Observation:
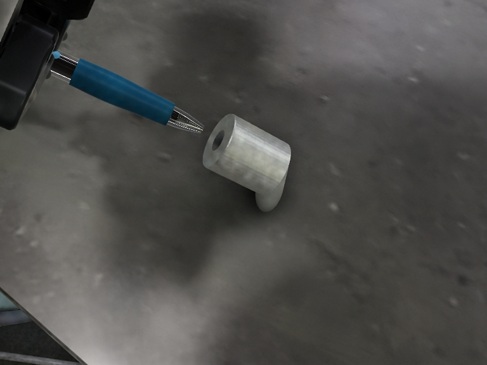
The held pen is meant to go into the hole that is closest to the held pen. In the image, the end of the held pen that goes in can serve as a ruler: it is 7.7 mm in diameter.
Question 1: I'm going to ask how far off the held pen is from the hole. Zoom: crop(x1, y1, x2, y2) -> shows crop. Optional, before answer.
crop(100, 40, 240, 180)
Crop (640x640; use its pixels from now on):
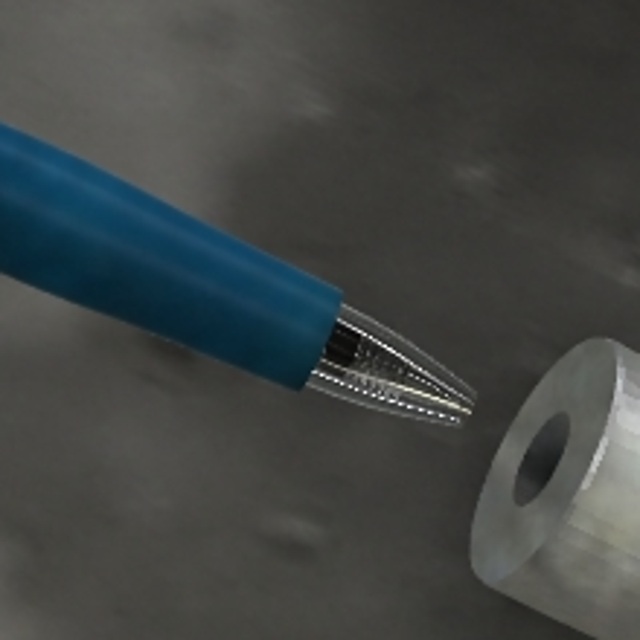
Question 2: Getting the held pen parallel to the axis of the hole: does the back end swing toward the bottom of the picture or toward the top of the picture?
Up
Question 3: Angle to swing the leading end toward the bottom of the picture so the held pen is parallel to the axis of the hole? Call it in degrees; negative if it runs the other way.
3
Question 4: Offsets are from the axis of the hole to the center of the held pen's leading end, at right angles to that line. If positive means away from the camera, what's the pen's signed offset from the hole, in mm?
-2 mm
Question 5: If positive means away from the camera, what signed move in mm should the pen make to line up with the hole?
+2 mm
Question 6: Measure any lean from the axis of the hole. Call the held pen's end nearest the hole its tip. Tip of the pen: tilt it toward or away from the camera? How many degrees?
Away, 6°
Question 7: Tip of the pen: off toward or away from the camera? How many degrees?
Toward, 6°
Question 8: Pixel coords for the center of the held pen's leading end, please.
(467, 409)
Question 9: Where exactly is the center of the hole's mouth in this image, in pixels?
(541, 459)
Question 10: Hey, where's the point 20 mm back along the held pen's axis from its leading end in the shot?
(262, 315)
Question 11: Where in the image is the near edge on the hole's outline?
(557, 467)
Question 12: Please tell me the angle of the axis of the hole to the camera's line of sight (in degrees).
71
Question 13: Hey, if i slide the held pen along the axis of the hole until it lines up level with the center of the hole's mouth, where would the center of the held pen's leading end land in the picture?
(553, 453)
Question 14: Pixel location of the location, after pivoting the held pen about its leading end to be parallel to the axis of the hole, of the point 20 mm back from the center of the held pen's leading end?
(270, 307)
